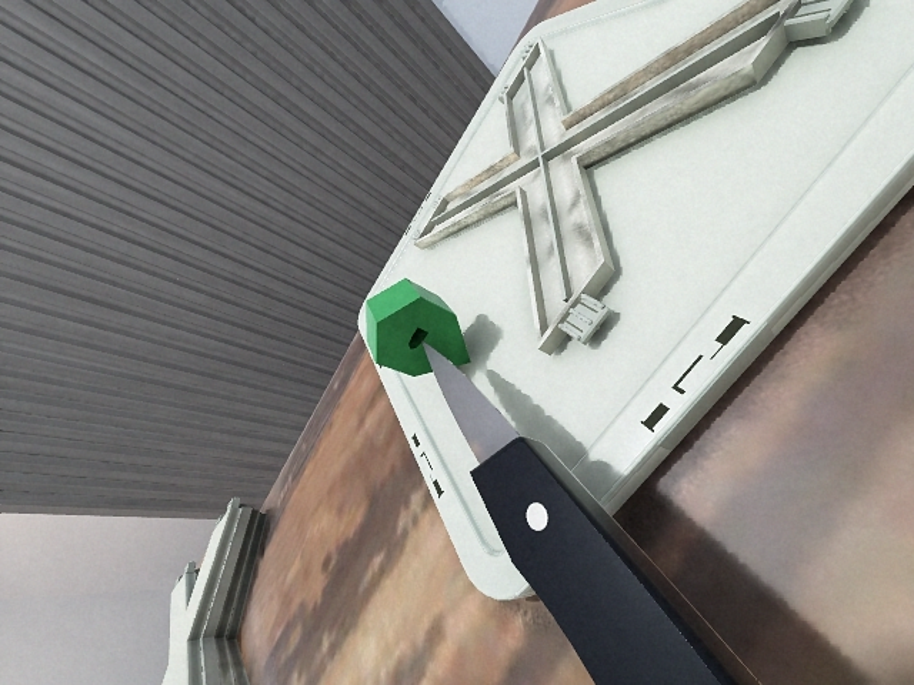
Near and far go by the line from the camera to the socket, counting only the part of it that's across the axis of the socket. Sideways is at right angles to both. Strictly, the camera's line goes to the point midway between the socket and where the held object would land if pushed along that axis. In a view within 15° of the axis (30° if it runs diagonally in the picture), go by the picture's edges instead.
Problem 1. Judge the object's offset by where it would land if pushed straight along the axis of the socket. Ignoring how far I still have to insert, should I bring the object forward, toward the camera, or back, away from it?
I should bring it forward.

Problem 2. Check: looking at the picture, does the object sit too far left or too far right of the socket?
Too far right

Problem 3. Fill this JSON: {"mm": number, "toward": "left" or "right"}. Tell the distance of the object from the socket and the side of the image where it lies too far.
{"mm": 1.6, "toward": "right"}
